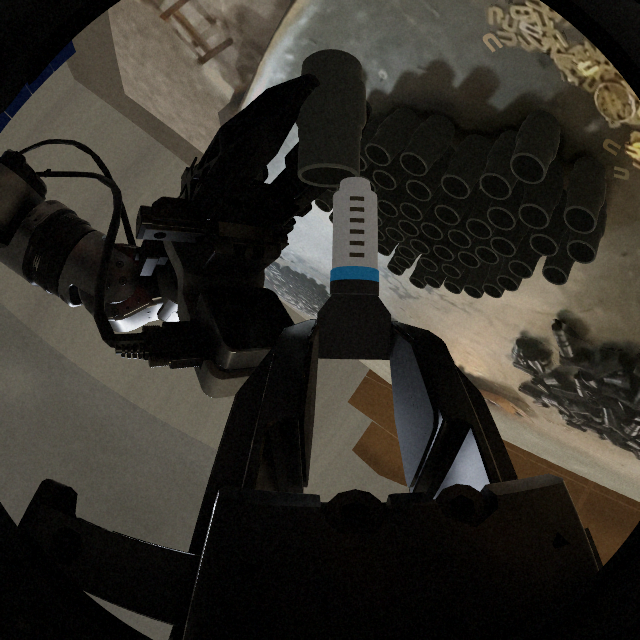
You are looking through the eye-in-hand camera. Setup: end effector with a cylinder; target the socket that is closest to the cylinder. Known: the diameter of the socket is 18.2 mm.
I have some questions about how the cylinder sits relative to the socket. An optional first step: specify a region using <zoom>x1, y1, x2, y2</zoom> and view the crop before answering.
<zoom>260, 130, 480, 350</zoom>
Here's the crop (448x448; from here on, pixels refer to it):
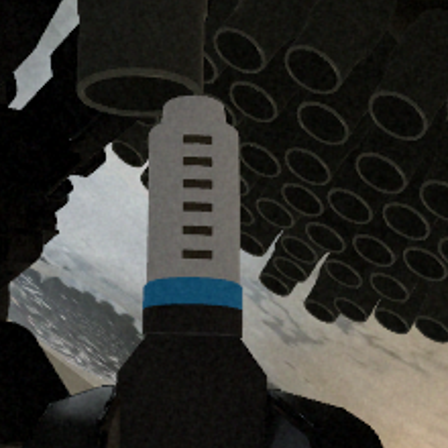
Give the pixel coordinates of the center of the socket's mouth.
(139, 97)
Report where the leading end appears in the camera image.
(193, 108)
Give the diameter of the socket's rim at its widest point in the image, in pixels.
111
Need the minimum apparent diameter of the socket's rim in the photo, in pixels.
40
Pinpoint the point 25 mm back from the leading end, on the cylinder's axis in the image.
(193, 253)
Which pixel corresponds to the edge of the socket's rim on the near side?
(137, 75)
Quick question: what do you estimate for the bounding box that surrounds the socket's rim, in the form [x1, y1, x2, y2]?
[83, 75, 194, 115]
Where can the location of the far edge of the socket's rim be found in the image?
(140, 115)
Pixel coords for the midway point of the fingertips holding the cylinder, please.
(190, 400)
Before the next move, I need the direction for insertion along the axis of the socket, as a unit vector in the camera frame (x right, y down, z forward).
[0.03, -1.00, -0.06]
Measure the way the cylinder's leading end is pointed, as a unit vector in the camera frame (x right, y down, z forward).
[0.02, -1.00, 0.01]
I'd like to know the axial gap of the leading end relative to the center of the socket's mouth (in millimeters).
1.8
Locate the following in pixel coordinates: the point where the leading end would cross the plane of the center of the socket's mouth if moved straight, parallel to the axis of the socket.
(194, 98)
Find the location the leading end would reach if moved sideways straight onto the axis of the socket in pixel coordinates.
(138, 107)
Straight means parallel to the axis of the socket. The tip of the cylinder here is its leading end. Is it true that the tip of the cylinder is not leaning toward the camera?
Yes
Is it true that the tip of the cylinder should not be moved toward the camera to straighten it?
No
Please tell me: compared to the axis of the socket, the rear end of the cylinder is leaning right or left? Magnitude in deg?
1° right
